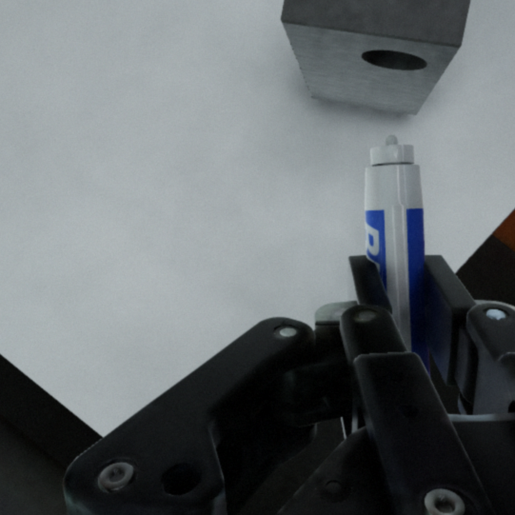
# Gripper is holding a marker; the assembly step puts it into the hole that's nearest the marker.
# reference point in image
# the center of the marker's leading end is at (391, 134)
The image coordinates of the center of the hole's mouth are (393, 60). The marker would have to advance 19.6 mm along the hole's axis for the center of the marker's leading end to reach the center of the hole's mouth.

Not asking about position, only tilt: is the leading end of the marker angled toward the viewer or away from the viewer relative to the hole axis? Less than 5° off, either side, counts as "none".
none
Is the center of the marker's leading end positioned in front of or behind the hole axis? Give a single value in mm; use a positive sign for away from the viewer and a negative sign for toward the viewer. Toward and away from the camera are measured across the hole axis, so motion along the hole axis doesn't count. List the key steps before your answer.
Leading end at (391, 134), hole at (393, 60)
Gap along the axis ≈ 19.6 mm
Pushed straight in, it lands at (404, 68)
Its miss has a component of 6.6 px away from the viewer
Scale that way ≈ 0.94 px/mm
Offset = 6.6 / 0.94 = 7.0 mm
=> 7.0
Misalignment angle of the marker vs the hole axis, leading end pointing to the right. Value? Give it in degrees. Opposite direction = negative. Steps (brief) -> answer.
Leading end at (391, 134)
50 mm back along its center line: (397, 303)
If it were straight, that would be at (359, 299)
The difference has a component of 38.1 px to the right
At about 3.4 px/mm, that's 38.1 / 3.4 = 11.2 mm
Its rear end leans asin(11.2 / 50) = 13° that way, so its leading end points to the left
=> -13
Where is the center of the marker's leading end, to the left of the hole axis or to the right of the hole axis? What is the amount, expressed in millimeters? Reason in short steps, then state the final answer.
Leading end at (391, 134), hole at (393, 60)
Gap along the axis ≈ 19.6 mm
Pushed straight in, it lands at (404, 68)
Its miss has a component of 11.9 px to the right
Scale that way ≈ 3.53 px/mm
Offset = 11.9 / 3.53 = 3.4 mm
=> 3.4 mm right
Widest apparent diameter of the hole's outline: 67 px
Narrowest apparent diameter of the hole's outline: 18 px
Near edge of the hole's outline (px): (395, 51)
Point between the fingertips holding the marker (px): (392, 284)
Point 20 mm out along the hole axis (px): (380, 131)
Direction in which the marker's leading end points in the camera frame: [-0.04, -1.00, -0.02]
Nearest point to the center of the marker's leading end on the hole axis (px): (380, 129)
